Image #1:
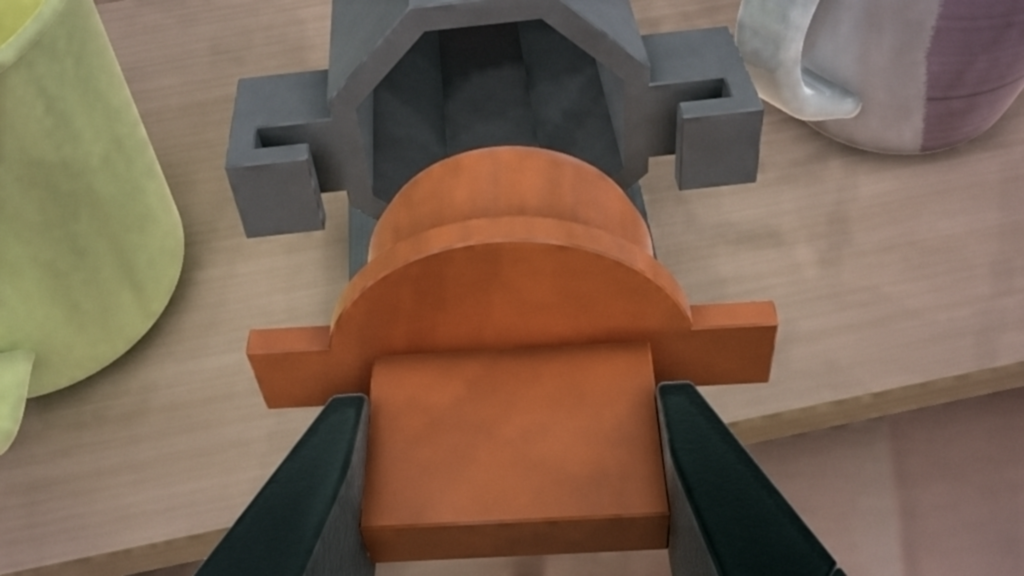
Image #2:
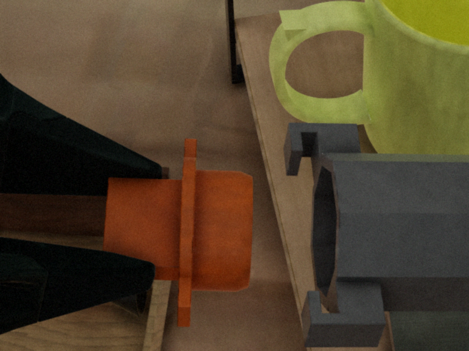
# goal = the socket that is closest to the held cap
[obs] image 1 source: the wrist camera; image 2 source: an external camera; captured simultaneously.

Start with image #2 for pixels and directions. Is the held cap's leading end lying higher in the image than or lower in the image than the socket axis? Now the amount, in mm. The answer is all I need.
0.5 mm lower

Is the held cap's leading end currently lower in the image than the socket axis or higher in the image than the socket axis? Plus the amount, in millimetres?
0.5 mm lower

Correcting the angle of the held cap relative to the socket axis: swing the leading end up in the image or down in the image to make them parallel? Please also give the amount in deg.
1° up

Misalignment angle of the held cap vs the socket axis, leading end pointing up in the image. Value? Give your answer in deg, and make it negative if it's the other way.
-1

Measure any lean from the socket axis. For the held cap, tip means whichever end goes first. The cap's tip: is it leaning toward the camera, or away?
toward

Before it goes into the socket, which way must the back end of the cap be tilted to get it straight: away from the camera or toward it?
The back end must be tilted 6° toward the camera.

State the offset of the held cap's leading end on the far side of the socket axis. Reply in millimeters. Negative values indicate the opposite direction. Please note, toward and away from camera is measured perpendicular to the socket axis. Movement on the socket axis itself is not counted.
0.1

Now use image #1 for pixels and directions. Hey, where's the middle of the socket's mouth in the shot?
(494, 139)

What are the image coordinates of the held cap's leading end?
(510, 243)

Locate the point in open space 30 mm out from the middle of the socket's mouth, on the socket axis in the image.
(511, 272)

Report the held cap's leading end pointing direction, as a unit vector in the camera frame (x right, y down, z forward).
[-0.02, -0.74, 0.67]

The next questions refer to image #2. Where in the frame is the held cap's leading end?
(250, 231)

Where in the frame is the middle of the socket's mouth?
(324, 231)

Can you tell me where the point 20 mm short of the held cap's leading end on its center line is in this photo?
(187, 229)

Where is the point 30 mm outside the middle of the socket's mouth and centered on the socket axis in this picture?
(231, 230)

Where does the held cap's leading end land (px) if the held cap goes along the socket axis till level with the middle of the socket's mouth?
(324, 232)

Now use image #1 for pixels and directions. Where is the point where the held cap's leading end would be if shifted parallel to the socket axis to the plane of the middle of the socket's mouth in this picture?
(496, 141)
